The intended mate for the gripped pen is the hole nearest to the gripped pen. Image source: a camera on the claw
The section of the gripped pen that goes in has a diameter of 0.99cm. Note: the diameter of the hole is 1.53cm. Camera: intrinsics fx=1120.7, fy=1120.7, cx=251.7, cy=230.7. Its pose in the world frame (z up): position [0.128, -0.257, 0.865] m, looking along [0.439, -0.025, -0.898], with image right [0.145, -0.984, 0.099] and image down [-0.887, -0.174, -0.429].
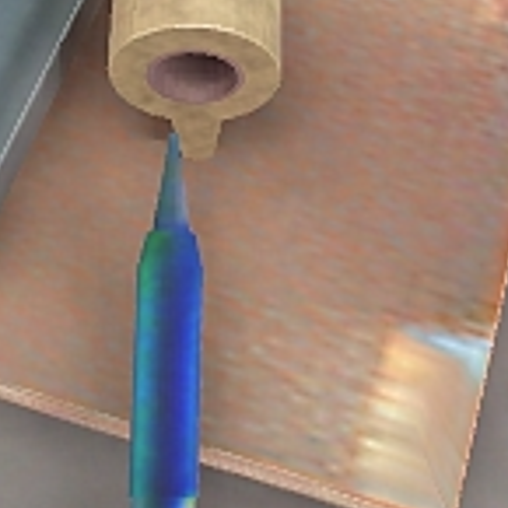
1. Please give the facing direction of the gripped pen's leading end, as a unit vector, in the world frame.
[0.97, 0.15, 0.21]
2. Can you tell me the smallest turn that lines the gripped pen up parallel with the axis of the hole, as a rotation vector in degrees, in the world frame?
[-2, 12, -1]
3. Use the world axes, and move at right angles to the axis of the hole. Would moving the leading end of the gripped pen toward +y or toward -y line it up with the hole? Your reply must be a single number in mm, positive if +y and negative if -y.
-3.3
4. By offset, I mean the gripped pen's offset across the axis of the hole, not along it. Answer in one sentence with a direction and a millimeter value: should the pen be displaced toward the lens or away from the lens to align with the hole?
It should be displaced 3.2 mm toward the lens.
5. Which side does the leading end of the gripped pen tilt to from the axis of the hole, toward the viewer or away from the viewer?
toward
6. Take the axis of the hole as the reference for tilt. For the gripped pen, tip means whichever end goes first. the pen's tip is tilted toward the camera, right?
yes
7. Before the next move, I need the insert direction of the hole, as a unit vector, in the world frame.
[0.99, 0.14, 0.00]
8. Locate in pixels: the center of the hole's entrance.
(194, 77)
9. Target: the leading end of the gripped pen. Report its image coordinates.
(173, 134)
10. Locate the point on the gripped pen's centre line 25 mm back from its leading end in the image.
(169, 272)
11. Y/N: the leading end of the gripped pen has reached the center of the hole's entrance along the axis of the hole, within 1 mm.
no
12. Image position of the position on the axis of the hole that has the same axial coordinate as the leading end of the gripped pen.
(193, 125)
